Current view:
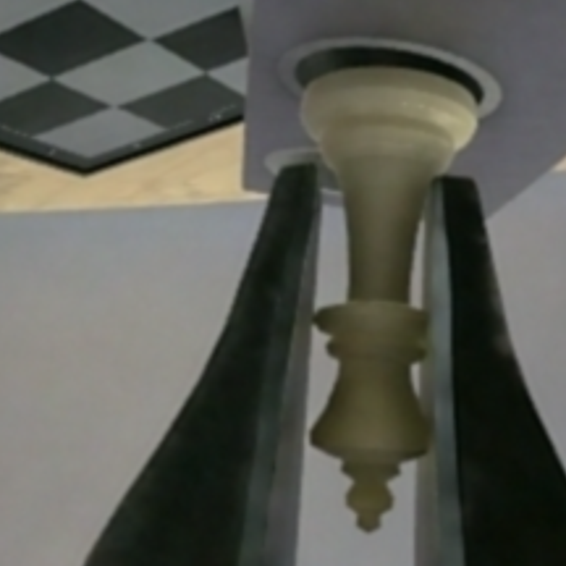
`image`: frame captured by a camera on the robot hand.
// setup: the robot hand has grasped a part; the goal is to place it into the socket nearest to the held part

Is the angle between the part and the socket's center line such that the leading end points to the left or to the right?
left
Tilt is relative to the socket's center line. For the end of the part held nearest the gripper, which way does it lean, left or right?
right
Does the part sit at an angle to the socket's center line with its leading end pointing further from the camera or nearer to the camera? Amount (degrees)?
further, 2.1 degrees
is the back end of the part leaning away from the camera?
no
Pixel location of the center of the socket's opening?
(388,87)
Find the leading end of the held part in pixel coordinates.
(389,102)
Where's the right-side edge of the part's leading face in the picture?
(475,108)
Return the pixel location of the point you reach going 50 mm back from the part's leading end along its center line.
(371,447)
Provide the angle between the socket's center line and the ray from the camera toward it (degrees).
68.3 degrees
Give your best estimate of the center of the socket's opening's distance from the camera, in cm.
13.3 cm
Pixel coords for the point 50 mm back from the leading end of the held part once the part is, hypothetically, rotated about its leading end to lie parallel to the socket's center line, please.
(346,444)
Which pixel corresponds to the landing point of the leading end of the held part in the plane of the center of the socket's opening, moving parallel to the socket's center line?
(391,86)
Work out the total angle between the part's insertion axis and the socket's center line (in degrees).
4.3 degrees
